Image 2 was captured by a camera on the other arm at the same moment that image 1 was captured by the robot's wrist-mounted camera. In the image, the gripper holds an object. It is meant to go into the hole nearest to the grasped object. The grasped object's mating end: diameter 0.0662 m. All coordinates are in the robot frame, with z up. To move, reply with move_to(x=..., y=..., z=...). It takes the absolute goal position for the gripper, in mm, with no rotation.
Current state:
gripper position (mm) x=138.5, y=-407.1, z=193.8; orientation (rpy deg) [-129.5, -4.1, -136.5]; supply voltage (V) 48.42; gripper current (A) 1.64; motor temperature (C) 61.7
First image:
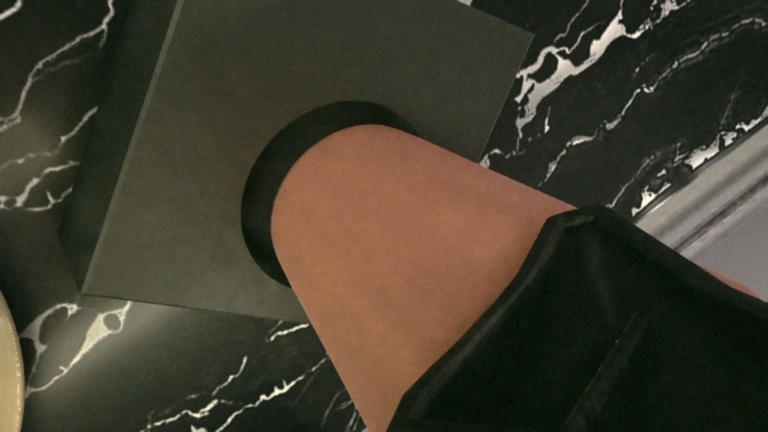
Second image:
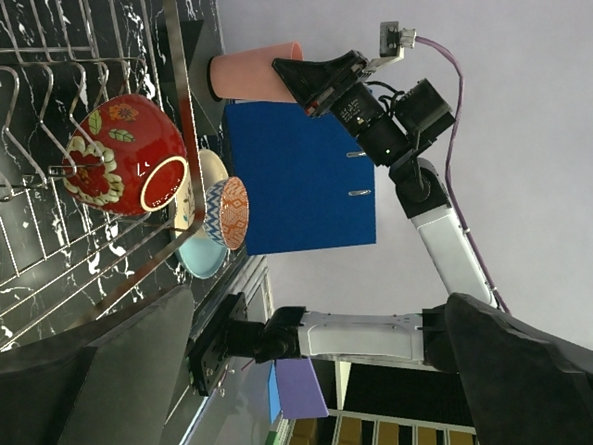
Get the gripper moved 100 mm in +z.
move_to(x=138.5, y=-407.1, z=293.8)
